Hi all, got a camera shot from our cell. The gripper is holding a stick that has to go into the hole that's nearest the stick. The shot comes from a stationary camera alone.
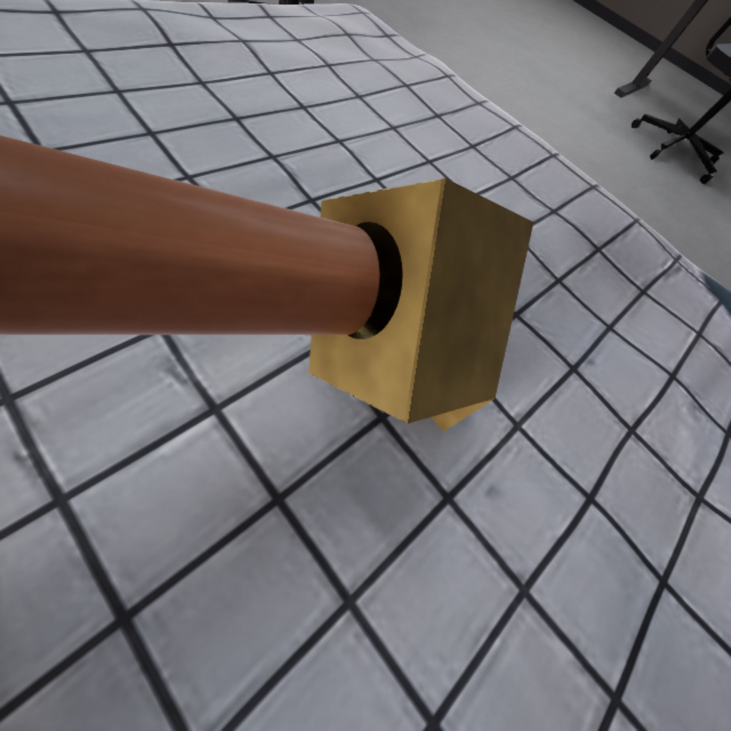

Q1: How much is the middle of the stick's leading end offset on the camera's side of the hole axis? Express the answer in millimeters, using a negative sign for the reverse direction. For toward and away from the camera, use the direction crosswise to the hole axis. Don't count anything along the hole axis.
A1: -2
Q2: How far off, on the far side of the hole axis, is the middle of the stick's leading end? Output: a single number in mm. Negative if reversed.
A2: 2
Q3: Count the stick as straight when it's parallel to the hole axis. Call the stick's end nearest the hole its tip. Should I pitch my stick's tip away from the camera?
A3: Yes.
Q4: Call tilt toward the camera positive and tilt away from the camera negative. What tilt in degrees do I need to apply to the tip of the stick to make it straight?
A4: -2.9°
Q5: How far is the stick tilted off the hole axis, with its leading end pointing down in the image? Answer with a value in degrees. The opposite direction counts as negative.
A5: 0.4
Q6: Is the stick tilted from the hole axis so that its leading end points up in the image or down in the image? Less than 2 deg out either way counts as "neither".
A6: neither
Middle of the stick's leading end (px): (346, 282)
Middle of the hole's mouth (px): (360, 282)
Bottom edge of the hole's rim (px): (354, 338)
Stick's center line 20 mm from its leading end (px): (268, 272)
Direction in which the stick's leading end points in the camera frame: [0.78, -0.06, 0.62]
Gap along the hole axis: 3 mm
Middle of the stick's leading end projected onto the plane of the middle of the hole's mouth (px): (356, 283)
